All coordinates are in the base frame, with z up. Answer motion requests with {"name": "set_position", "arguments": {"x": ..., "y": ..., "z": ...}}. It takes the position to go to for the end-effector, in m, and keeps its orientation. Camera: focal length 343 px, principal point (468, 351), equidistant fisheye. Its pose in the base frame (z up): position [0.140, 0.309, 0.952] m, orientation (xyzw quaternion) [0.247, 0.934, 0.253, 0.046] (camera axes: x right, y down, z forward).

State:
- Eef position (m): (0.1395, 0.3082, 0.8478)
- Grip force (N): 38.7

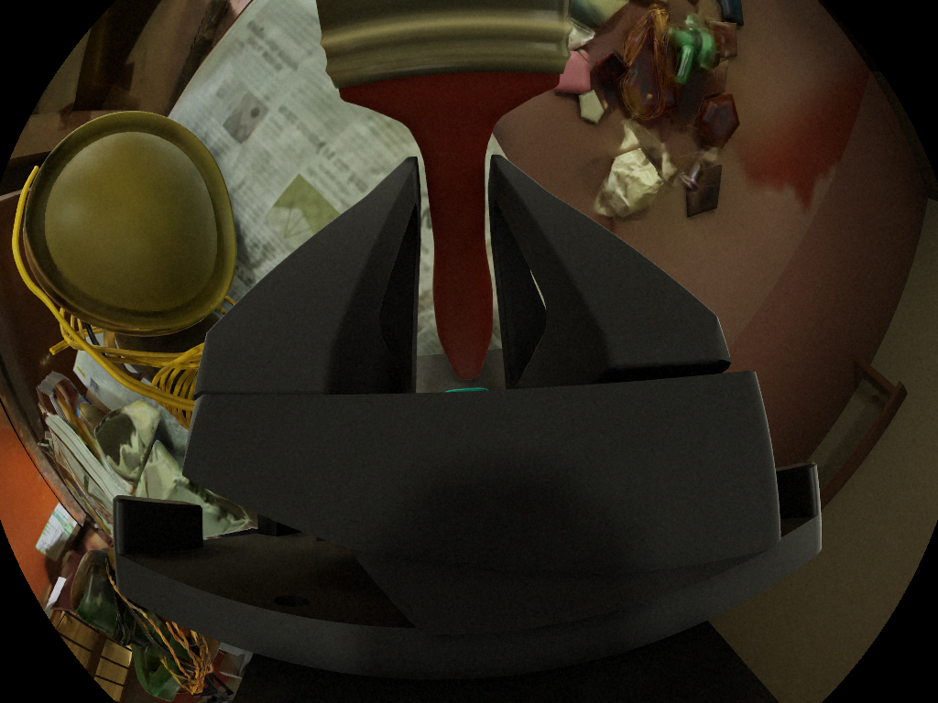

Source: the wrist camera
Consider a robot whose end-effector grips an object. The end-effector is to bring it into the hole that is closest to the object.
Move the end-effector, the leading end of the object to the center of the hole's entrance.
{"name": "set_position", "arguments": {"x": 0.1441, "y": 0.3132, "z": 0.8574}}
